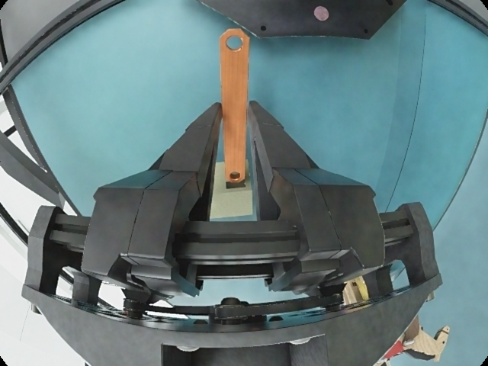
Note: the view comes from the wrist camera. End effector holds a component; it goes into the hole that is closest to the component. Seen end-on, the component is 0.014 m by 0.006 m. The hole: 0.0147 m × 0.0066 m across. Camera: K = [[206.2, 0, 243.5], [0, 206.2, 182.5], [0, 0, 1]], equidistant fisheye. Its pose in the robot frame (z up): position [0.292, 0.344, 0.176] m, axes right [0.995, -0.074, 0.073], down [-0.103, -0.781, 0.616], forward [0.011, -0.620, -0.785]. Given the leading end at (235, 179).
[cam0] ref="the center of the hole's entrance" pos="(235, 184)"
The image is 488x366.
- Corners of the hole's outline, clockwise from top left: (225, 181), (244, 179), (245, 187), (226, 189)
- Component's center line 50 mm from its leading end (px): (234, 121)
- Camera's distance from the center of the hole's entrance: 15.6 cm
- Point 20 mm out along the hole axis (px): (233, 168)
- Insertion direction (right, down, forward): [0.05, 0.55, 0.84]
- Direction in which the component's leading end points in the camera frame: [-0.02, 0.67, 0.74]
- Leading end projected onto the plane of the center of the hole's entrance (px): (235, 181)
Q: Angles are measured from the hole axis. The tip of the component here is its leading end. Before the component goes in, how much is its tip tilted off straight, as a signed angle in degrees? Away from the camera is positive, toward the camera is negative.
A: -9°
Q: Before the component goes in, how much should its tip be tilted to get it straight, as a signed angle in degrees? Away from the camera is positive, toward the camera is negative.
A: +9°
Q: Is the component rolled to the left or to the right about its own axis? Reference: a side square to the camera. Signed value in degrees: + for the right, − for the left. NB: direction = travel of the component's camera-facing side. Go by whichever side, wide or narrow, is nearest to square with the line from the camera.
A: 1
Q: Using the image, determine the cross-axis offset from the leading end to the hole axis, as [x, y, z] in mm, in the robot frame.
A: [-0.1, -0.8, 2.5]
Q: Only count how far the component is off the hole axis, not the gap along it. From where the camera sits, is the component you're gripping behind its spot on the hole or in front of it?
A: Behind
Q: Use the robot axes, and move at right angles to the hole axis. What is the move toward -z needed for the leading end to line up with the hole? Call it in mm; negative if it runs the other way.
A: -2.5
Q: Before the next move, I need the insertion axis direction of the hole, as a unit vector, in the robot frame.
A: [0.00, -0.95, -0.31]
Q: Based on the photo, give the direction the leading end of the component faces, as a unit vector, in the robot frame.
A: [-0.08, -0.98, -0.17]
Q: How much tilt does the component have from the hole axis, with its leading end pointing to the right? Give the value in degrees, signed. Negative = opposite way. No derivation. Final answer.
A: -5
